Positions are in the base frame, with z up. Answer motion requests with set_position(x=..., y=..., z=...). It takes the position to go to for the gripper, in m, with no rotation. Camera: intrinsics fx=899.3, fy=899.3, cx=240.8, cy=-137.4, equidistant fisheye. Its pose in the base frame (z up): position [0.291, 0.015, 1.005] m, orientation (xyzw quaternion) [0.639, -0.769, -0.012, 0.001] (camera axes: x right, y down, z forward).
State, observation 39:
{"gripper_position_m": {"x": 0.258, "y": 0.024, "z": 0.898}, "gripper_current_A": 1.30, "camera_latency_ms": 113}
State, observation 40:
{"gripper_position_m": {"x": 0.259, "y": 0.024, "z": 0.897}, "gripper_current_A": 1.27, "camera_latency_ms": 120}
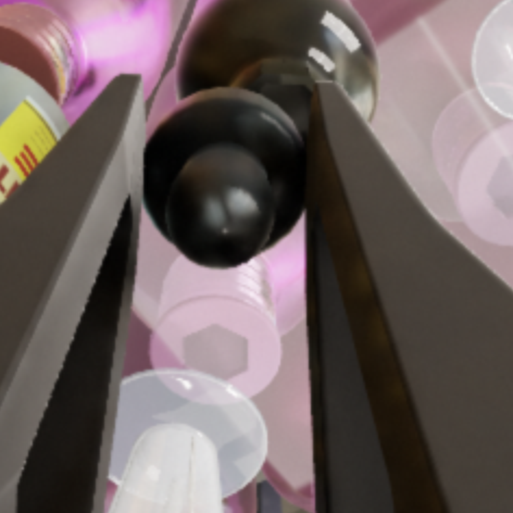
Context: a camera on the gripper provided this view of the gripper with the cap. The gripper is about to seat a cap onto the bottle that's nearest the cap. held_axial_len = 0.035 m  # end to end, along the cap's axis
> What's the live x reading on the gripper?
0.259
